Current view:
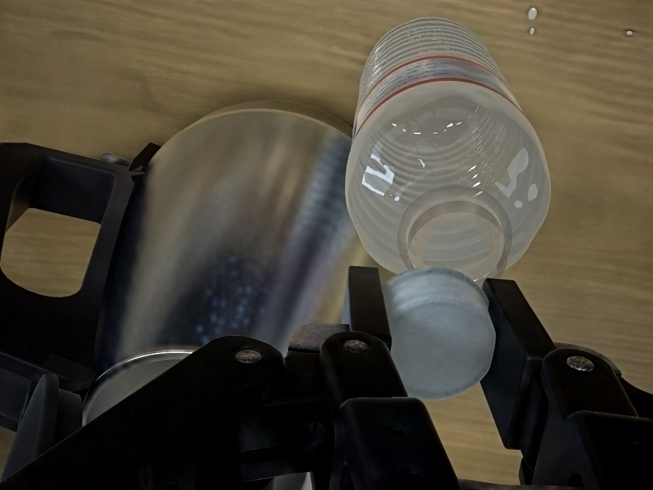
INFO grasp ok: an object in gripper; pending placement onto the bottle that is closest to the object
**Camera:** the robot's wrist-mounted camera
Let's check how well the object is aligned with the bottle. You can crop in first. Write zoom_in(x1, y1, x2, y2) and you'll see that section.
zoom_in(290, 180, 550, 440)
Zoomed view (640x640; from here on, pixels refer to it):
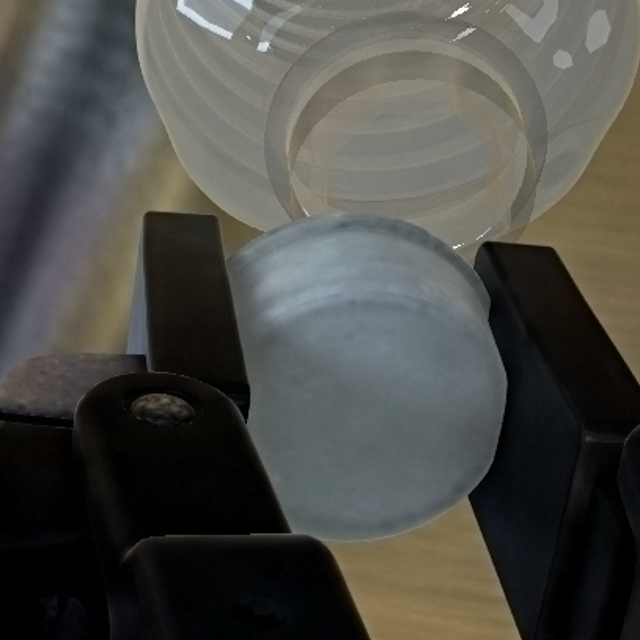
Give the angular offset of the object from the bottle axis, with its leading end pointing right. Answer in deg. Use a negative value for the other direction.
-5
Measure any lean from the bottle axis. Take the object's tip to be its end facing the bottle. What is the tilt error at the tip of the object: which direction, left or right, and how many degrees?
Left, 5°
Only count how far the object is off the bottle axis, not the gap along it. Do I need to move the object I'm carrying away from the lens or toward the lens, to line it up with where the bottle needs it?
I need to move it toward the lens.
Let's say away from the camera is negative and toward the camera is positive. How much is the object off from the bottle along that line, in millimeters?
-2.4 mm
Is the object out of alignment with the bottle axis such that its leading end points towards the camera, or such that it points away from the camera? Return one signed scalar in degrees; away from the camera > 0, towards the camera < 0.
+1
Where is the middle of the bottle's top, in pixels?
(412, 191)
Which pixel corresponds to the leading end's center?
(339, 350)
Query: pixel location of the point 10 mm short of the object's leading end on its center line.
(354, 409)
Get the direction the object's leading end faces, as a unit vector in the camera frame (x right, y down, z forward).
[-0.01, -0.42, 0.91]
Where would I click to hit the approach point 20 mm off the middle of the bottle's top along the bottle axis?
(429, 288)
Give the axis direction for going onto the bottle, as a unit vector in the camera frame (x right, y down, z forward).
[0.08, -0.44, 0.89]
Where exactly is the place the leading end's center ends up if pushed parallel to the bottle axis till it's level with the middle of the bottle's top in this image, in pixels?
(329, 222)
